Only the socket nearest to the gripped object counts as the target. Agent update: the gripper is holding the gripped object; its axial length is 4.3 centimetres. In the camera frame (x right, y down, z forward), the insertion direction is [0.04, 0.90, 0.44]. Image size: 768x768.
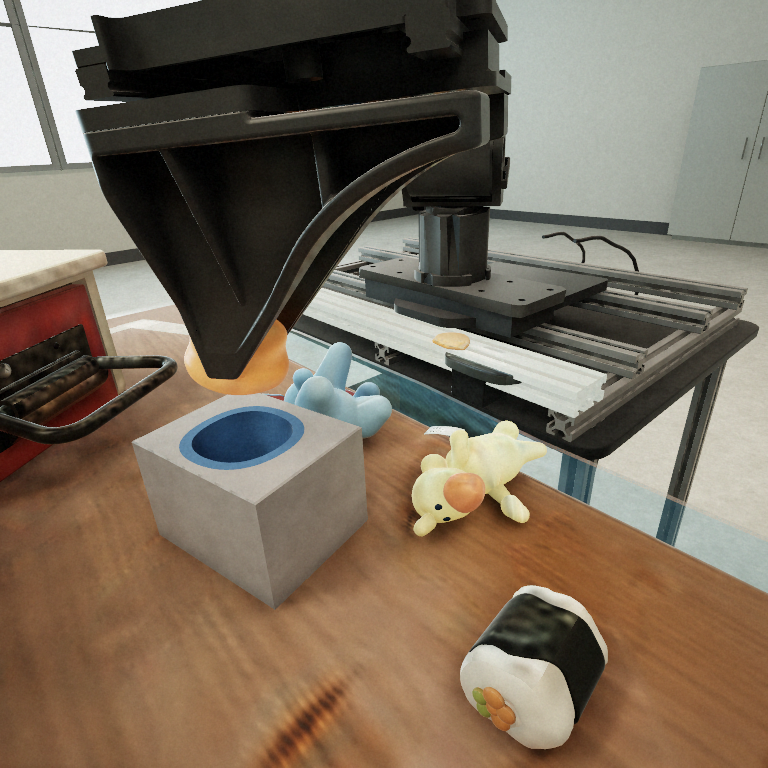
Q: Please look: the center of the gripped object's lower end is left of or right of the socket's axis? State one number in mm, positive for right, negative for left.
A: +2
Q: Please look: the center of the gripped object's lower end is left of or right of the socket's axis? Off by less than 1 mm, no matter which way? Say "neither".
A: right
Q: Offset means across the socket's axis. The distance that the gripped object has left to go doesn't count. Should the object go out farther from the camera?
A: No
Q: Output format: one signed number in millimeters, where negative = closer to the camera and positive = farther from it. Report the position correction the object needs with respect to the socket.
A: -3
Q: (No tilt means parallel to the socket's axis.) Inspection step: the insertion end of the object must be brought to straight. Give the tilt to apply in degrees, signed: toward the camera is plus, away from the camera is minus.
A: 8°
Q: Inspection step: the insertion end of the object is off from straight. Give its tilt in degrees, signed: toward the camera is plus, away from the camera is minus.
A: -8°
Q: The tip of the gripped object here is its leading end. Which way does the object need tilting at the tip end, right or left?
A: Right
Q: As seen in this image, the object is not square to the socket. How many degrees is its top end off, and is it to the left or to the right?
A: 10 degrees, to the right
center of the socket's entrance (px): (243, 434)
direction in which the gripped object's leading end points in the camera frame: [-0.18, 0.85, 0.50]
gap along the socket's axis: 27 mm
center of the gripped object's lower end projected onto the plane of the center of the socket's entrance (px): (248, 430)
